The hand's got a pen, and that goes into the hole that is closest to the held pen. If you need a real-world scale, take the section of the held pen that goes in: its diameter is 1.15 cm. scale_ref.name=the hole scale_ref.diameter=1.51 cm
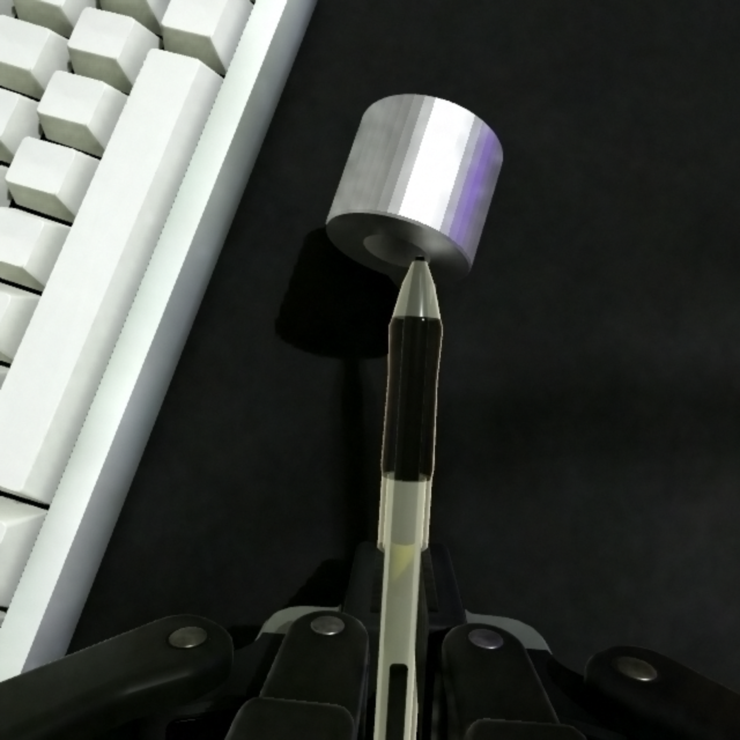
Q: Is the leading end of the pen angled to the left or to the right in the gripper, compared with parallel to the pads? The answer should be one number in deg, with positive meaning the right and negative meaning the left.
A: 0
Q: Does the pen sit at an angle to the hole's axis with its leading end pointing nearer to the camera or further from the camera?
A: nearer
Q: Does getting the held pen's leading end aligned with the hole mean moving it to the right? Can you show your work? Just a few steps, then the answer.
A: Leading end at (420, 255), hole at (396, 252)
Gap along the axis ≈ 0.3 mm
Pushed straight in, it lands at (420, 253)
Its miss has a component of 23.2 px to the right
Scale that way ≈ 4.63 px/mm
Offset = 23.2 / 4.63 = 5.0 mm
Final answer: no
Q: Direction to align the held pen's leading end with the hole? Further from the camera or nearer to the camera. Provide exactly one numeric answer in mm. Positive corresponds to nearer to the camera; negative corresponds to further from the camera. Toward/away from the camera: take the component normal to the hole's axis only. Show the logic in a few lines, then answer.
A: Leading end at (420, 255), hole at (396, 252)
Gap along the axis ≈ 0.3 mm
Pushed straight in, it lands at (420, 253)
Its miss has a component of 5.5 px nearer to the camera
Scale that way ≈ 1.78 px/mm
Offset = 5.5 / 1.78 = 3.1 mm
Final answer: -3.1
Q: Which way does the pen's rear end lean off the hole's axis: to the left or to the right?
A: right
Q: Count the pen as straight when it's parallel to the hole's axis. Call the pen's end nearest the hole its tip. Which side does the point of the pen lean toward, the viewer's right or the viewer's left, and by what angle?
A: The viewer's left, 14°
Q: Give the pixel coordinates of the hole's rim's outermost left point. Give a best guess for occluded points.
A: (363, 241)
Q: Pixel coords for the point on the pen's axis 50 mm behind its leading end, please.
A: (405, 488)
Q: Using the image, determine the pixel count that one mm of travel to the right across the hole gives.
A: 4.6
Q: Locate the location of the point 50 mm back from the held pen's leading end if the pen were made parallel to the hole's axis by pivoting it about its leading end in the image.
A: (348, 483)
